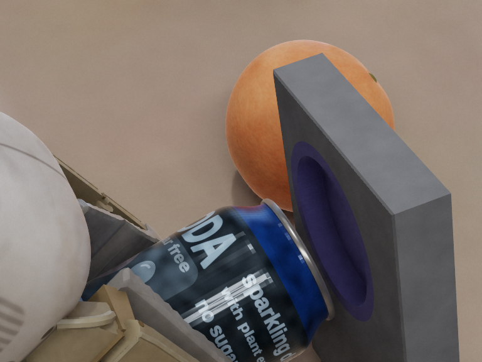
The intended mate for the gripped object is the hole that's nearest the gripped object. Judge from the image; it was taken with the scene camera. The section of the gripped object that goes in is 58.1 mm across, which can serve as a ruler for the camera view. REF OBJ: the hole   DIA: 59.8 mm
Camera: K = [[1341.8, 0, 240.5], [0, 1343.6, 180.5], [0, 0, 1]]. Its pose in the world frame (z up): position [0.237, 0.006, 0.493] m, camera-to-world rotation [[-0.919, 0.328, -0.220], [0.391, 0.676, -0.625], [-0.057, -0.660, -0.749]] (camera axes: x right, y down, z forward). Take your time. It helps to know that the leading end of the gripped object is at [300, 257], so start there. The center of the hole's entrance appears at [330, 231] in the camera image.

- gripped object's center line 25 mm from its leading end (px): [246, 288]
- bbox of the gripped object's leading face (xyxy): [266, 197, 336, 317]
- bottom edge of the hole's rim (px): [359, 307]
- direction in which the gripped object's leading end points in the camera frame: [0.87, -0.48, 0.13]
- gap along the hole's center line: 5 mm
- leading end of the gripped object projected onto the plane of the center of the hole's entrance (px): [313, 252]
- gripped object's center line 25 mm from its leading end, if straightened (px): [243, 279]
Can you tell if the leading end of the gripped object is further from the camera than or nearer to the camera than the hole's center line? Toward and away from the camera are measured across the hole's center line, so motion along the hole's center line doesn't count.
further
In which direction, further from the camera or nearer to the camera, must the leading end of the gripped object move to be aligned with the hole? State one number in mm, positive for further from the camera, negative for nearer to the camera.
-35
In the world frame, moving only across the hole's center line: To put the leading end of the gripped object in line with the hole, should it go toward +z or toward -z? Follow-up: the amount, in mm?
32 mm +z
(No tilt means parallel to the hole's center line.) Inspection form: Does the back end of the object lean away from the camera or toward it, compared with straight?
The back end leans 6° away from the camera.
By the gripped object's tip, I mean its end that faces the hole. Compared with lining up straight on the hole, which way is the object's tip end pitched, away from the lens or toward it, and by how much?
Toward the lens, 6°
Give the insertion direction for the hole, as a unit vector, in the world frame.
[-1.00, 0.00, 0.00]
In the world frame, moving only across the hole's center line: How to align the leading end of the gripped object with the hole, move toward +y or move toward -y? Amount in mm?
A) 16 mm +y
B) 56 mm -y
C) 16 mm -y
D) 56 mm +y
A
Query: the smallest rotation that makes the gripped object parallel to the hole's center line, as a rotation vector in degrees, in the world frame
[0, -10, -4]
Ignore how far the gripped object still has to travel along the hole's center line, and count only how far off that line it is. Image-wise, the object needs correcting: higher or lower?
Higher
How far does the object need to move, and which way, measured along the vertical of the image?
5 mm toward the top
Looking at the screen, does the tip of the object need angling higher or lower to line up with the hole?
Lower
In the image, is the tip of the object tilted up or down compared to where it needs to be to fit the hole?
up
